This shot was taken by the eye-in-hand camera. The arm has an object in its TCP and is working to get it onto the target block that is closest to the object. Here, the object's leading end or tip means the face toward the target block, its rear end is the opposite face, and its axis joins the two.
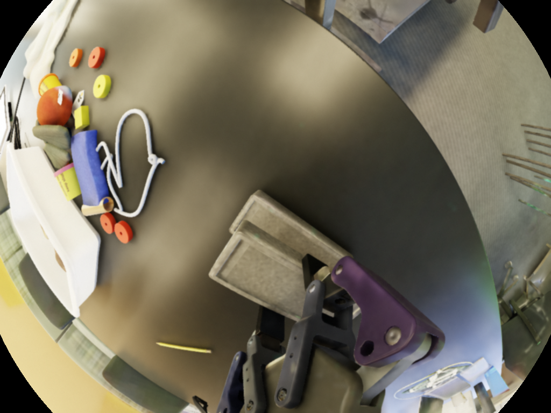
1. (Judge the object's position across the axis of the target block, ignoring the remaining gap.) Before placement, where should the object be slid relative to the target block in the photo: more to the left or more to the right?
It should be slid more to the left.
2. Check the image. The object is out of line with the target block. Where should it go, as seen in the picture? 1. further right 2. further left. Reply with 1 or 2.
2
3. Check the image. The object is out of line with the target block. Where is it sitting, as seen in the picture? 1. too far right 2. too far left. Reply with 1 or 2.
1
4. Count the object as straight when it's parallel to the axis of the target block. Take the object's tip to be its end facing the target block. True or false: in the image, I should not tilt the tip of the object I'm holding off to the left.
True
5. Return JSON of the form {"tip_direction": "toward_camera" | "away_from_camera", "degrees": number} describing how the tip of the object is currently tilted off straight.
{"tip_direction": "away_from_camera", "degrees": 2}
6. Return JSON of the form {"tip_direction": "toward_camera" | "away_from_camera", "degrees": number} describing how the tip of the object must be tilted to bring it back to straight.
{"tip_direction": "toward_camera", "degrees": 2}
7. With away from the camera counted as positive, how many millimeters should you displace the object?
-9.9 mm
